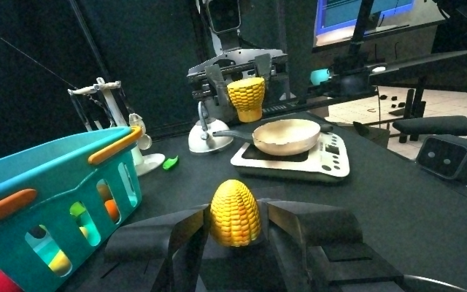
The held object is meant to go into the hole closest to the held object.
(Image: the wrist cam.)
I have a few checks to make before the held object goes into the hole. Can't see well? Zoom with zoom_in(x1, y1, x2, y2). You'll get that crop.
zoom_in(150, 140, 300, 290)
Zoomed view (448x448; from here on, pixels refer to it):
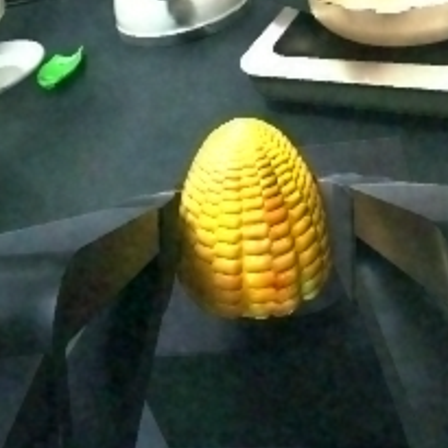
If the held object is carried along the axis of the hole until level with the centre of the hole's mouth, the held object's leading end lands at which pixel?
[271, 319]
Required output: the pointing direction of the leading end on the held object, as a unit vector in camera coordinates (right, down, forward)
[0.08, 0.97, 0.25]
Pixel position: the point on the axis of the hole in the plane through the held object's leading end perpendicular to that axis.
[278, 194]
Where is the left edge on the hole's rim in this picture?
[226, 270]
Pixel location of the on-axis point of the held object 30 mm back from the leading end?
[245, 153]
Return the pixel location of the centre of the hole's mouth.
[292, 251]
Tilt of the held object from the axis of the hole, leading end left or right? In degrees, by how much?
Left, 8.3 degrees
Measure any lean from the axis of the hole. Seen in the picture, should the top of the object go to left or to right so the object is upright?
left
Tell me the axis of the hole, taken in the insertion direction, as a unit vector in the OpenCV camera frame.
[0.20, 0.90, 0.40]
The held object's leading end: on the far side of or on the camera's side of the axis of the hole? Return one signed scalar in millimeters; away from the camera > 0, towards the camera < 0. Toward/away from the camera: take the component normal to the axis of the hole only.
-19.6
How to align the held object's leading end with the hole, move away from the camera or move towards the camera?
Away
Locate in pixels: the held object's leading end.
[254, 258]
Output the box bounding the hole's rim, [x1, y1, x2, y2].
[226, 200, 360, 316]
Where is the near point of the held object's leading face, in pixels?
[268, 322]
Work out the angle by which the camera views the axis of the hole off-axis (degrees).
40.9 degrees
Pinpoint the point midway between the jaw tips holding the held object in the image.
[246, 190]
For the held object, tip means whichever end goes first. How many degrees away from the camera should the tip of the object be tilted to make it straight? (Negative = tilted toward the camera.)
8.4°
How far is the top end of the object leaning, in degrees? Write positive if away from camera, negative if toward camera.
+8.4°
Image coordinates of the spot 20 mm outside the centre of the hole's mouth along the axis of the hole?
[281, 204]
